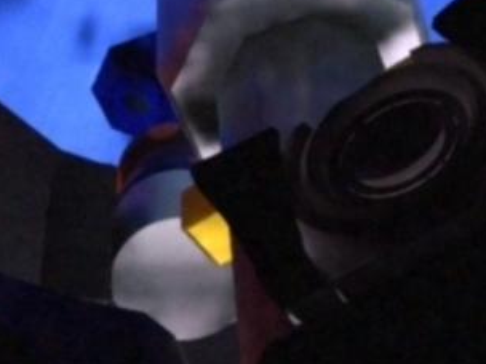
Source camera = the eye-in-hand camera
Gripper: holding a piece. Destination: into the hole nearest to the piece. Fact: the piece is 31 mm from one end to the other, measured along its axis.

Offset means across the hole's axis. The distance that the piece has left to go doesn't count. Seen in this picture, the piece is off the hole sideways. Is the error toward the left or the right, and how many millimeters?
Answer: Toward the right, 2.6 mm

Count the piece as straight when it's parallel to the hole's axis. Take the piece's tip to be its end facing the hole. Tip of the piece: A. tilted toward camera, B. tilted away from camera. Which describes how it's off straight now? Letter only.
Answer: B

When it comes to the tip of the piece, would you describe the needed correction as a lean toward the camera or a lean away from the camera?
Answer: Toward

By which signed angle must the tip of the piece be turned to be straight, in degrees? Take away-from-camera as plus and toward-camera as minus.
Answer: -10°

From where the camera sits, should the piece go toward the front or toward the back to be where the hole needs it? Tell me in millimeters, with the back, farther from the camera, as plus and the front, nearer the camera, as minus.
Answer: -11.5 mm
